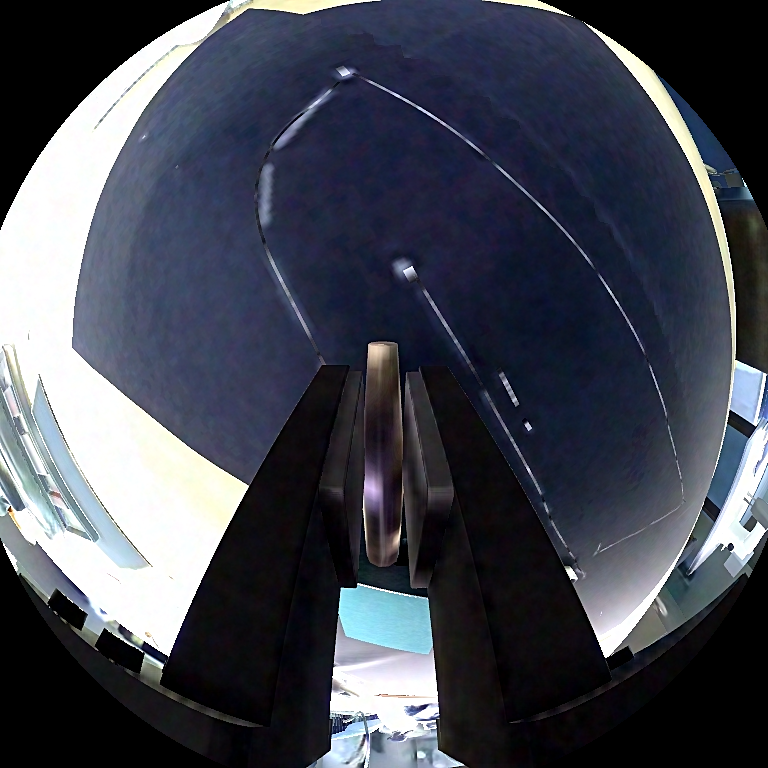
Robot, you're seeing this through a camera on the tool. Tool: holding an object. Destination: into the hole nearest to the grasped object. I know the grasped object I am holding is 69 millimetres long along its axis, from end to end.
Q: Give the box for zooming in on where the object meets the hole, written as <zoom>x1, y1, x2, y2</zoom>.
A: <zoom>300, 480, 430, 610</zoom>
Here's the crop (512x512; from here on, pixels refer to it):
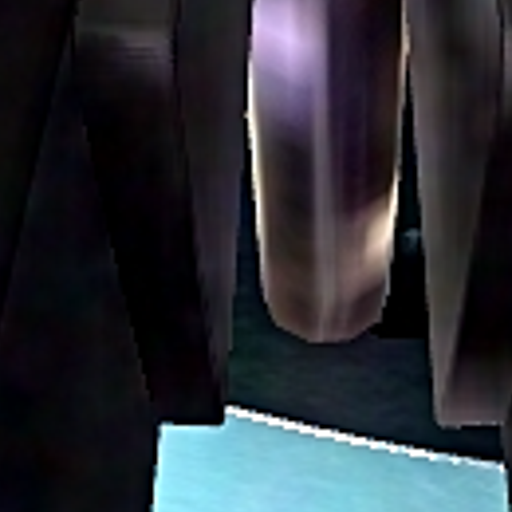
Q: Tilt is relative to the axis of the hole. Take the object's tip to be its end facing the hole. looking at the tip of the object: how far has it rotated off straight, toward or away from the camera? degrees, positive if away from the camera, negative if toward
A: -2°
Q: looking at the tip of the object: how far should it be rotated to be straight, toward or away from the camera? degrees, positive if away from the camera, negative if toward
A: +2°
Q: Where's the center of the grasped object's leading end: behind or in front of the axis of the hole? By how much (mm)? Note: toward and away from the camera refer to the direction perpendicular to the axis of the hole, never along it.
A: 3 mm in front
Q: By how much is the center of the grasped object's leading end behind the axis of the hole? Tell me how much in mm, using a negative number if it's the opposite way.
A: -3
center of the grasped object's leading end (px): (326, 294)
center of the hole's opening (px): (403, 280)
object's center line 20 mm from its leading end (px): (326, 135)
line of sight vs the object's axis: 38 degrees
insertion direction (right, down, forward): [0.00, 0.94, 0.34]
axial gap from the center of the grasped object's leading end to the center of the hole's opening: 1 mm
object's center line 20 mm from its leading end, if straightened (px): (326, 141)
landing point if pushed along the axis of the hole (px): (326, 303)
